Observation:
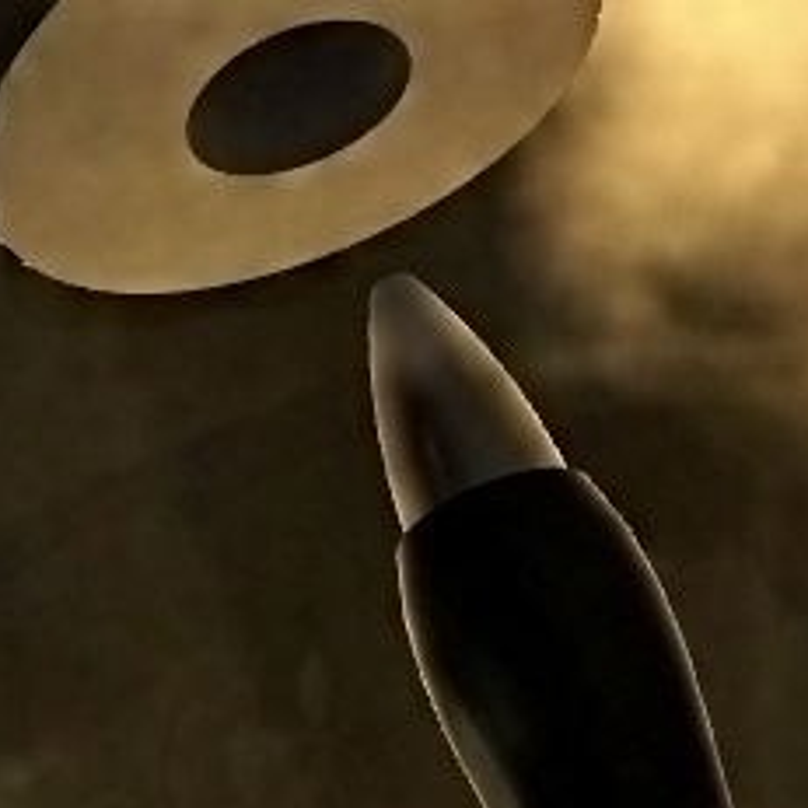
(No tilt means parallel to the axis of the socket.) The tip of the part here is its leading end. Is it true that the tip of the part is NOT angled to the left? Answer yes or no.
yes
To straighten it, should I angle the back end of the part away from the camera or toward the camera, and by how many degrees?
Away from the camera, 3.2 degrees
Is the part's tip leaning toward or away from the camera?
It's leaning away from the camera.
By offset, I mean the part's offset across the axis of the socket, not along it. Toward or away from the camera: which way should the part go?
Toward the camera
